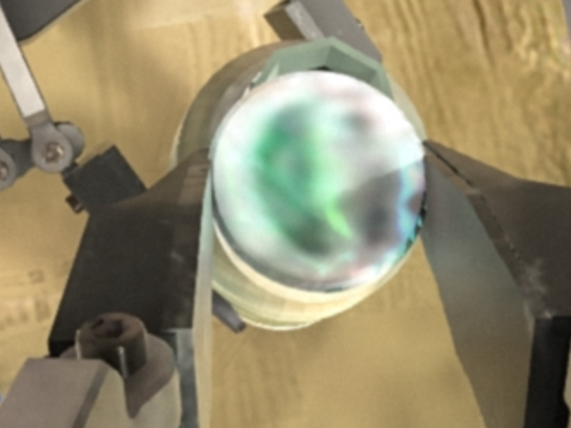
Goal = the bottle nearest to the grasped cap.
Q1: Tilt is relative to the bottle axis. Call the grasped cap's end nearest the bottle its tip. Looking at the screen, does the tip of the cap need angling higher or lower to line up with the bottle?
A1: Higher
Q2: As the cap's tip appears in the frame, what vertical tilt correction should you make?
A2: Tip tilted up
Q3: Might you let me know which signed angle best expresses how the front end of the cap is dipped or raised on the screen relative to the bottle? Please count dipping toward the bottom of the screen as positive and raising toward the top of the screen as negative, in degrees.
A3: +3°
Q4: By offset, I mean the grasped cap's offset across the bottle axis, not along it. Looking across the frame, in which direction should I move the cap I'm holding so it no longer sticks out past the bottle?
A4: To the right.
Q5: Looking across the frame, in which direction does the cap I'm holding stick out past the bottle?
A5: To the left.
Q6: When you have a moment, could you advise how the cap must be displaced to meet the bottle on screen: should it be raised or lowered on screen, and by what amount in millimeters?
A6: Raised, 15.9 mm
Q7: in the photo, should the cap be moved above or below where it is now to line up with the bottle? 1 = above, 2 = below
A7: 1
